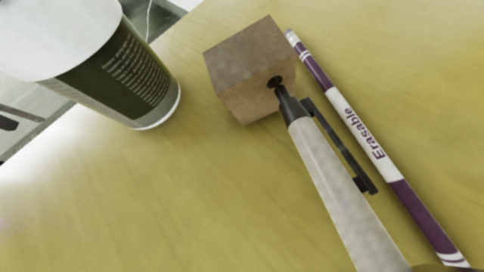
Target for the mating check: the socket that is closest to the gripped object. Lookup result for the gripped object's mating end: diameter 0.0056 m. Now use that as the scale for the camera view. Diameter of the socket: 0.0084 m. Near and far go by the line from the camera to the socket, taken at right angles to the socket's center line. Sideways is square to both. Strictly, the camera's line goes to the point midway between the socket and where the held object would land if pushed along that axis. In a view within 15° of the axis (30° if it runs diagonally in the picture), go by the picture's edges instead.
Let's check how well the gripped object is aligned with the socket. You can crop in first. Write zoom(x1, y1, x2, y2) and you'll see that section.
zoom(230, 40, 350, 160)
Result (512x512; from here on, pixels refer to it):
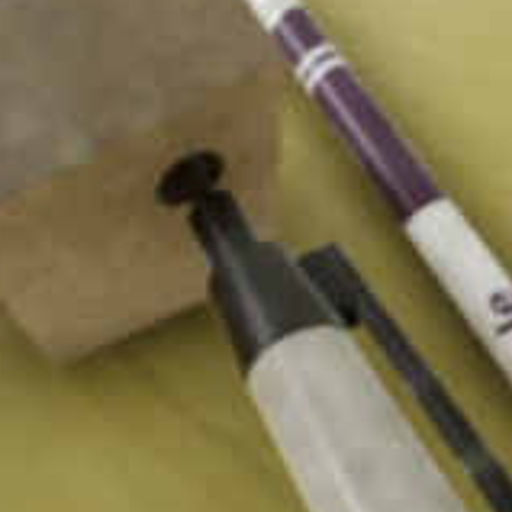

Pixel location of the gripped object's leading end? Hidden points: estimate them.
(210, 208)

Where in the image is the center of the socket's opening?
(190, 180)

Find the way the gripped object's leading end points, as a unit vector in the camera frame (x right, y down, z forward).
[-0.18, -0.77, 0.61]

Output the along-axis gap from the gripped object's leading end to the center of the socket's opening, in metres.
0.0060

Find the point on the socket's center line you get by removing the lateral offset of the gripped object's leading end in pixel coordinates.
(210, 218)

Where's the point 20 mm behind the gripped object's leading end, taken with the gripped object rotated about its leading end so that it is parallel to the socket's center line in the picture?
(292, 358)

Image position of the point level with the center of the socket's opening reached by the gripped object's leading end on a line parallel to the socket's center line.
(188, 170)

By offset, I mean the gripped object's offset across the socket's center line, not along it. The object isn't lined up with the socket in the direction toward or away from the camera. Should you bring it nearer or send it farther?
Farther

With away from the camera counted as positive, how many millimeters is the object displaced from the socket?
-1.8 mm

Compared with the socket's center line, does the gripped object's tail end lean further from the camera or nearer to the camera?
Nearer

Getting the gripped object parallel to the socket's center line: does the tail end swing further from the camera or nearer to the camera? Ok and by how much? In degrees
15.9° further
